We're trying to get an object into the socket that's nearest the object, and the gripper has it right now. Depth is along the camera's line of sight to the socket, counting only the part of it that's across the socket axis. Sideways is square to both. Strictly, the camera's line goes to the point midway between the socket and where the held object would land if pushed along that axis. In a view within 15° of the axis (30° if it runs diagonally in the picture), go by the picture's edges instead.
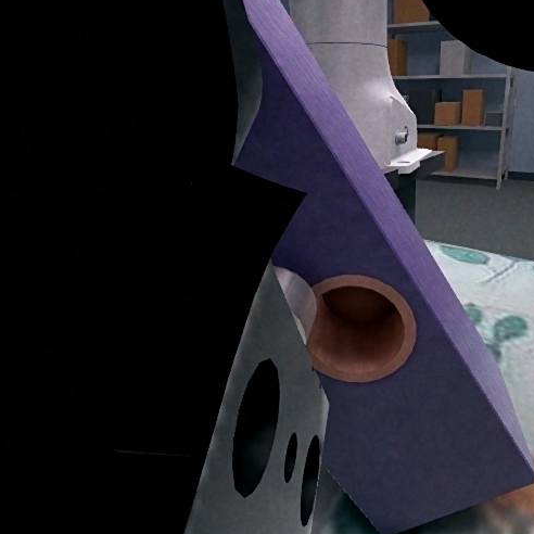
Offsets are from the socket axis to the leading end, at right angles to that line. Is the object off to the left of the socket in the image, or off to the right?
It's off to the left.
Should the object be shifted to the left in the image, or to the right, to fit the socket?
It should be shifted to the right.
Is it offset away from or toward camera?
Toward
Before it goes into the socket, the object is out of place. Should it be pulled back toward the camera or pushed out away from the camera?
Pushed out
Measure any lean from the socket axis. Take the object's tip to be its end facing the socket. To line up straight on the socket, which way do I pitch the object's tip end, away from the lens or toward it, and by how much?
Away from the lens, 7°
